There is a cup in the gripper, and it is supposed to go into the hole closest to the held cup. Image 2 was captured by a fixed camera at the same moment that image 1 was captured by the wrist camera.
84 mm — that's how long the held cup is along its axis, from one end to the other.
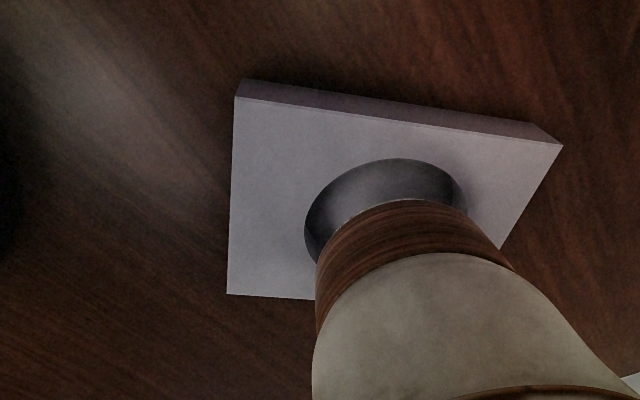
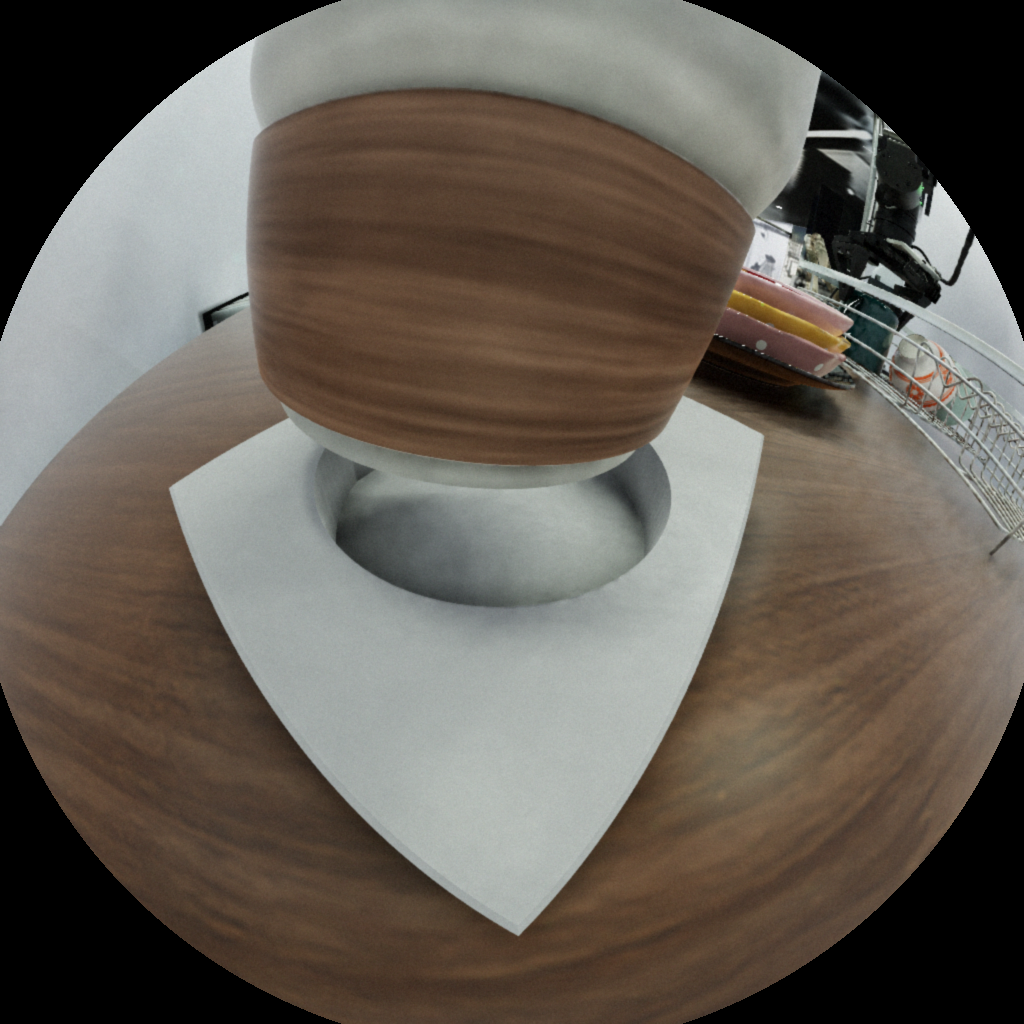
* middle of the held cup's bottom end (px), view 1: [398, 267]
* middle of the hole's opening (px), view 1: [385, 230]
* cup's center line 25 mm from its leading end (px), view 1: [415, 312]
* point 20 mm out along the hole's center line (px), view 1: [396, 263]
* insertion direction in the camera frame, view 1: [-0.06, -0.57, 0.82]
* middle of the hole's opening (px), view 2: [494, 449]
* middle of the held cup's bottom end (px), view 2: [467, 366]
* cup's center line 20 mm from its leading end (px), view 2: [488, 256]
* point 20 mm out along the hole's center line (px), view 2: [500, 354]
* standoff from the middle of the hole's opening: 17.3 mm
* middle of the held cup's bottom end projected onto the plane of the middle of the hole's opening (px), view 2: [466, 446]
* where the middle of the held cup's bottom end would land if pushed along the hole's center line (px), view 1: [389, 239]
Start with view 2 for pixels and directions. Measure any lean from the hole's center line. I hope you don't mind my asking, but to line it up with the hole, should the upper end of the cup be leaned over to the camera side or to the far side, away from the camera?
Far side
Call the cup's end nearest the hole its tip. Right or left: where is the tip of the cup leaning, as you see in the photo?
left
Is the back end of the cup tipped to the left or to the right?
right
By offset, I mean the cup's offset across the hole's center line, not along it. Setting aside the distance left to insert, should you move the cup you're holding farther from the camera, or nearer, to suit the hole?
Nearer
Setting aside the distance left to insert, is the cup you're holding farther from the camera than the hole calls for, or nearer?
Farther
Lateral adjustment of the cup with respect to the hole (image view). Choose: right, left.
Right
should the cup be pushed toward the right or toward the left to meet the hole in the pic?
toward the right
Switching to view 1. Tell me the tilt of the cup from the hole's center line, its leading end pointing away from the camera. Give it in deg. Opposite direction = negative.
8
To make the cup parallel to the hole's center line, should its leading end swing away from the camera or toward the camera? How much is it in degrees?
8° toward
